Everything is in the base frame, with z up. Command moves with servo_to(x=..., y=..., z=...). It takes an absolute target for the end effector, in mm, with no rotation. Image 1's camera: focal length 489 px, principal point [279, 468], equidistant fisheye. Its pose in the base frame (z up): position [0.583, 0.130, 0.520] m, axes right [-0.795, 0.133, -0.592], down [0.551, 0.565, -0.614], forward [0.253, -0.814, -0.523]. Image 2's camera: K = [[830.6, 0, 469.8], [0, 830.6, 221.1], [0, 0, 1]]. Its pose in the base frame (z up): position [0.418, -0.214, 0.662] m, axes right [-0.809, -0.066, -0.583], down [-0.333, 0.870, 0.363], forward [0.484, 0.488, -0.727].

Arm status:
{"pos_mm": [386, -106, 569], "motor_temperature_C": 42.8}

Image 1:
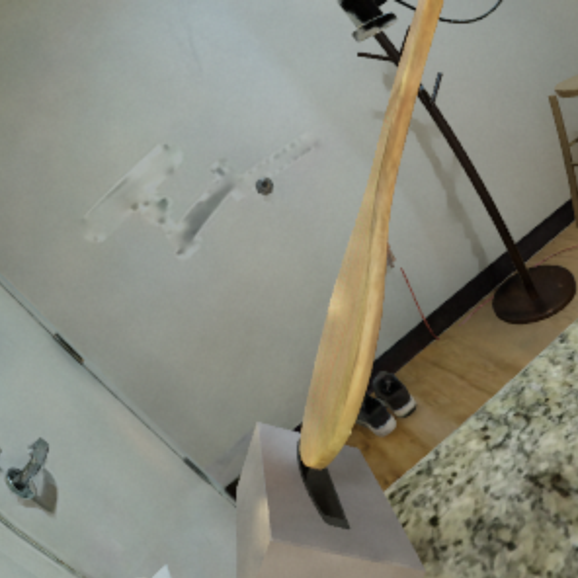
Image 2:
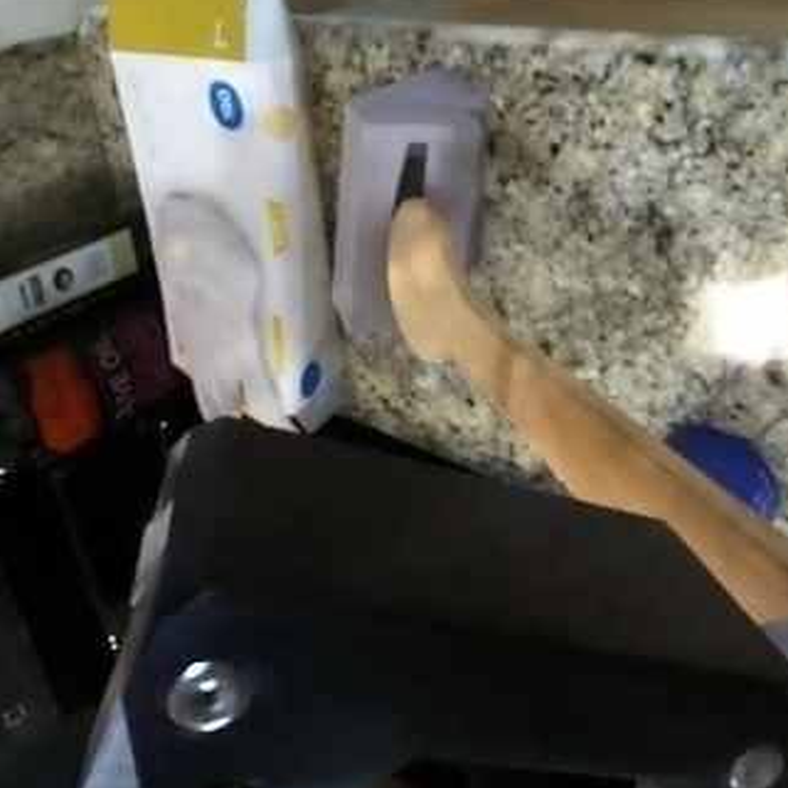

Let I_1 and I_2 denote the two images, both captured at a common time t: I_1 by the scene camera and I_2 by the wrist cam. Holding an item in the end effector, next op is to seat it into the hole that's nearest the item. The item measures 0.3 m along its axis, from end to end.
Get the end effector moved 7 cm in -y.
servo_to(x=386, y=-176, z=569)
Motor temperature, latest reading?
42.8 C
